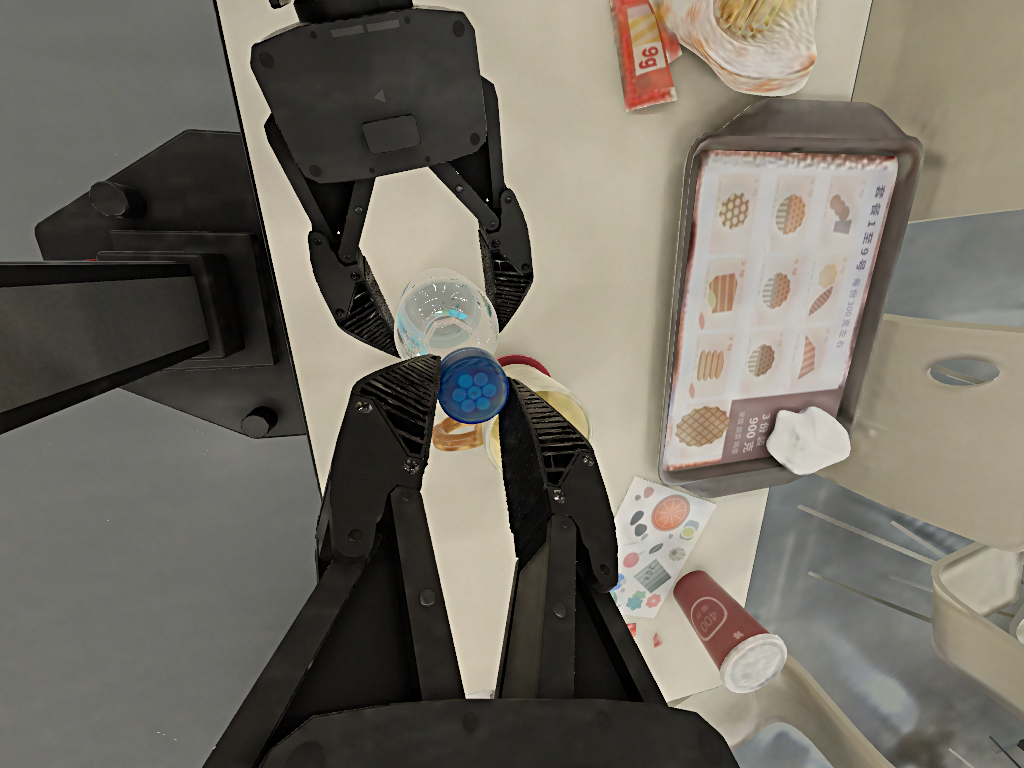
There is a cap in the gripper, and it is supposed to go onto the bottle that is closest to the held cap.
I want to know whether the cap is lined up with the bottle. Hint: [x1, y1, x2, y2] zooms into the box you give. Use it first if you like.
[380, 290, 530, 440]
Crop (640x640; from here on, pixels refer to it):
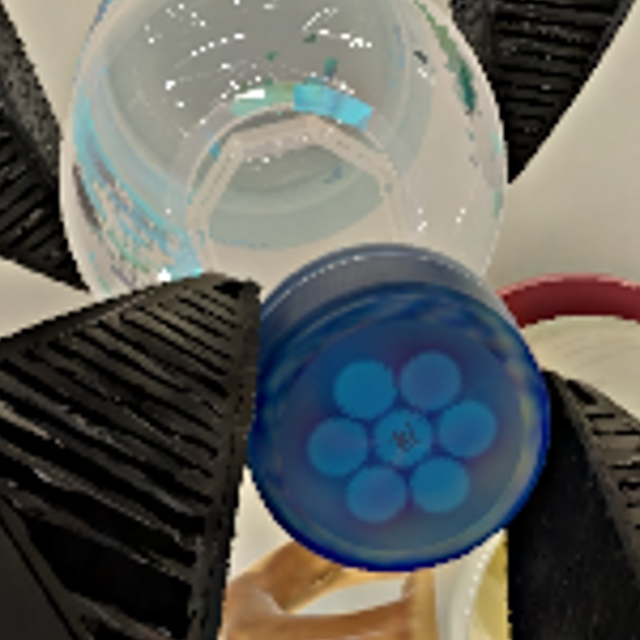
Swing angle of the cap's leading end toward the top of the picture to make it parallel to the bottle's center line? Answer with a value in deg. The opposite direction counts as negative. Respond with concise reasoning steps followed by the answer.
Leading end at (380, 384)
10 mm back along its center line: (393, 415)
If it were straight, that would be at (390, 412)
The difference has a component of 3.0 px toward the bottom of the picture
At about 9.44 px/mm, that's 3.0 / 9.44 = 0.3 mm
Its back end leans asin(0.3 / 10) = 2° that way, so its leading end points toward the top of the picture
So: -2
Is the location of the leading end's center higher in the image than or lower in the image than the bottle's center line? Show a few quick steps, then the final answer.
Leading end at (380, 384), bottle at (303, 241)
Gap along the axis ≈ 19.8 mm
Pushed straight on, it lands at (364, 335)
Its miss has a component of 96.7 px toward the bottom of the picture
Scale that way ≈ 8.39 px/mm
Offset = 96.7 / 8.39 = 11.5 mm
So: lower
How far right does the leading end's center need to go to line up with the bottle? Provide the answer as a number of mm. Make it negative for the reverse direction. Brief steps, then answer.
Leading end at (380, 384), bottle at (303, 241)
Gap along the axis ≈ 19.8 mm
Pushed straight on, it lands at (364, 335)
Its miss has a component of 56.3 px right
Scale that way ≈ 8.68 px/mm
Offset = 56.3 / 8.68 = 6.5 mm
So: -6.5
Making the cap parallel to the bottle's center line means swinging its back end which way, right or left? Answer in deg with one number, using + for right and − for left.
-2
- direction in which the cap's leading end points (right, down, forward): [-0.23, -0.33, 0.92]
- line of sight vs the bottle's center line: 12°
